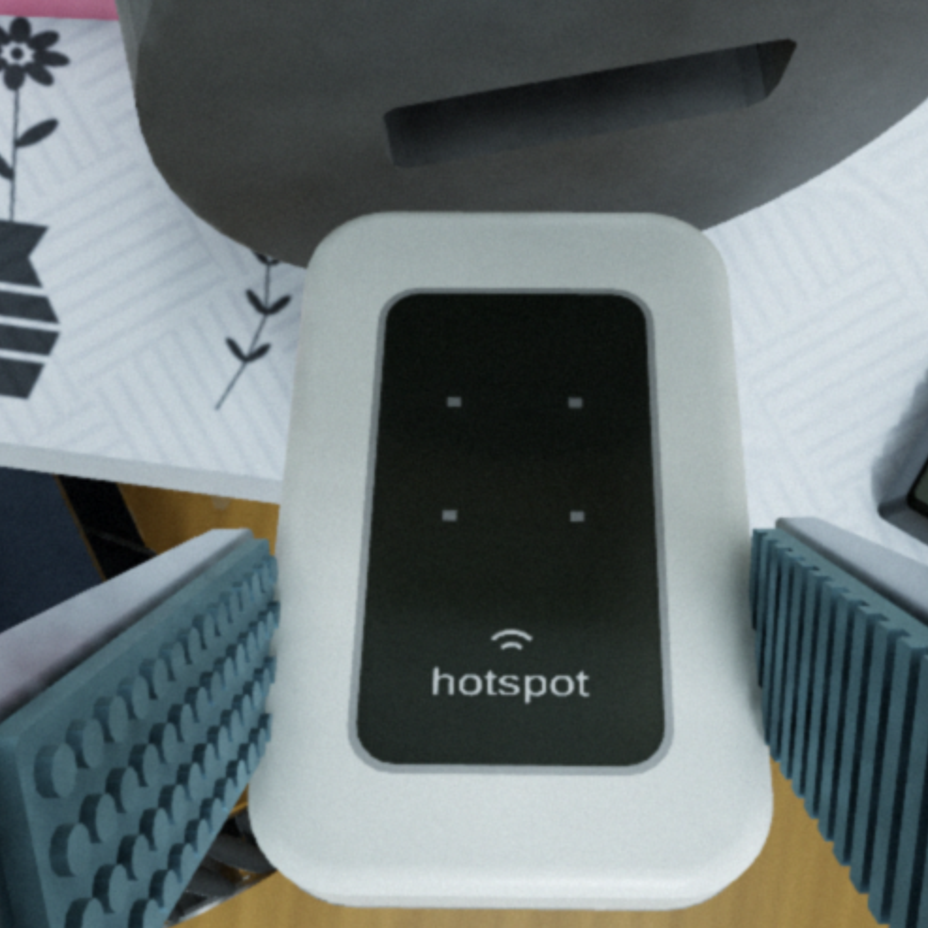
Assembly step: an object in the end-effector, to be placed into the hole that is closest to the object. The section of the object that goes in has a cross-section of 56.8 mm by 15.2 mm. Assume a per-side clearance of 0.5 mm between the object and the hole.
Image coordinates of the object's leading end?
(517, 243)
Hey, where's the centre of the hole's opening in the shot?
(585, 107)
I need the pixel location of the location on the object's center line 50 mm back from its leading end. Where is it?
(513, 555)
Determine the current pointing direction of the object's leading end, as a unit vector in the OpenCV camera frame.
[0.01, -0.93, 0.36]
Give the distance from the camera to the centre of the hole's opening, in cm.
15.8 cm
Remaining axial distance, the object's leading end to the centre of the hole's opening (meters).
0.0163 m
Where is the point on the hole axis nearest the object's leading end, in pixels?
(607, 221)
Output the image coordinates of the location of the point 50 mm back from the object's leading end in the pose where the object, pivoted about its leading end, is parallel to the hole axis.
(583, 587)
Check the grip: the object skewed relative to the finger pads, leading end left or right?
Right
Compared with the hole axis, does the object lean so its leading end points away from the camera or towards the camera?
Away
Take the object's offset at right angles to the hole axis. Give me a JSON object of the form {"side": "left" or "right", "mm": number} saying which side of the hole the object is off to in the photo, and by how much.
{"side": "left", "mm": 13.0}
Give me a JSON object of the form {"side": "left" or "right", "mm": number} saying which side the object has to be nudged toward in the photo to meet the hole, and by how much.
{"side": "right", "mm": 13.0}
